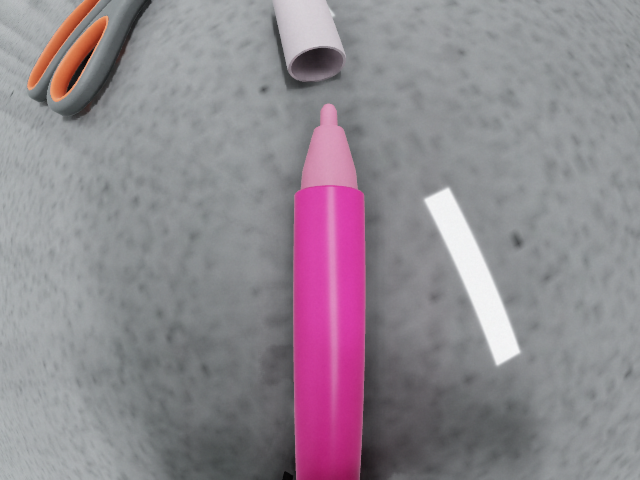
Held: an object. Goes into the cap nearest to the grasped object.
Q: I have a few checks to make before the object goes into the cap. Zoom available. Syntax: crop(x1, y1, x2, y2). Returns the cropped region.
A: crop(190, 0, 410, 220)
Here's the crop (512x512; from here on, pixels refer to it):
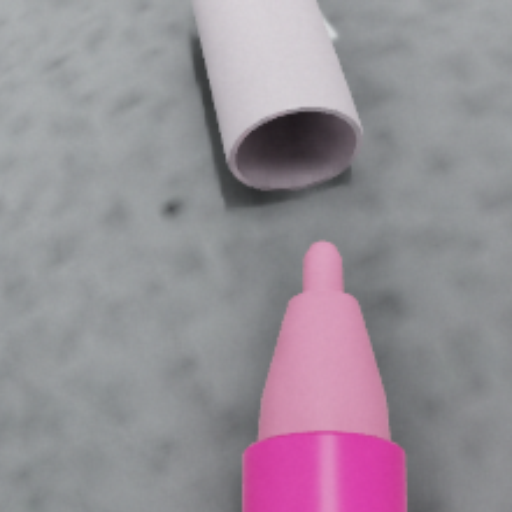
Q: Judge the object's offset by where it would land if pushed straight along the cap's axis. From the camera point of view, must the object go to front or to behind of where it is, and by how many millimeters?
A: To behind, 1.9 mm
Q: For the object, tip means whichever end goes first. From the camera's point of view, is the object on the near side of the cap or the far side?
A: The near side.
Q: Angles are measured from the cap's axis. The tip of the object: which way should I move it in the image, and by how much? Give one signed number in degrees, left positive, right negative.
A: 12°
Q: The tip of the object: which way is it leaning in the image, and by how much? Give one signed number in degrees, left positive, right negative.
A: -12°
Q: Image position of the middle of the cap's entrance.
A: (296,151)
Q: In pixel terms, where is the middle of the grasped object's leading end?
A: (322,247)
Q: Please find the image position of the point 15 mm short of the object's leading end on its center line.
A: (323,378)
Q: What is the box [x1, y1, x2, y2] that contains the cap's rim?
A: [235, 111, 357, 187]
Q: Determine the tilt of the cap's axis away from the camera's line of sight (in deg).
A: 52
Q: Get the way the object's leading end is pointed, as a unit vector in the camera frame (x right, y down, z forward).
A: [0.00, -0.99, 0.11]
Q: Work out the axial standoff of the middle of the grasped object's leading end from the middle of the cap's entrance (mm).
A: 15.1
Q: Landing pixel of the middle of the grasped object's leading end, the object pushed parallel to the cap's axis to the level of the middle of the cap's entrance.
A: (293,142)
